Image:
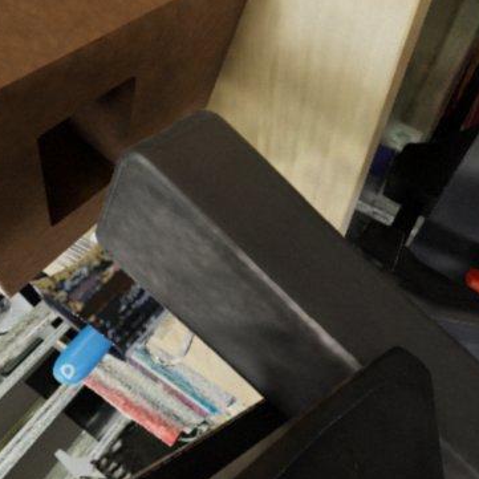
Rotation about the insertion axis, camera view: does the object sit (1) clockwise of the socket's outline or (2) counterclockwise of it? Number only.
1
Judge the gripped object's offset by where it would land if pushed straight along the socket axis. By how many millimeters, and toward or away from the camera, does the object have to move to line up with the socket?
4 mm away from the camera.
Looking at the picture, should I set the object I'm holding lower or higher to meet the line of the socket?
lower
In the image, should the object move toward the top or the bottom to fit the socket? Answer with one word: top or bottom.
bottom
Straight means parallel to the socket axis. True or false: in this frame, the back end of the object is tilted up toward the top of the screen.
False
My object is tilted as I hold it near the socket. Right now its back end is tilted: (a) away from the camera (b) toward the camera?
b
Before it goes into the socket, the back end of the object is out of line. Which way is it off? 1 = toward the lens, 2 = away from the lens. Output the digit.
1
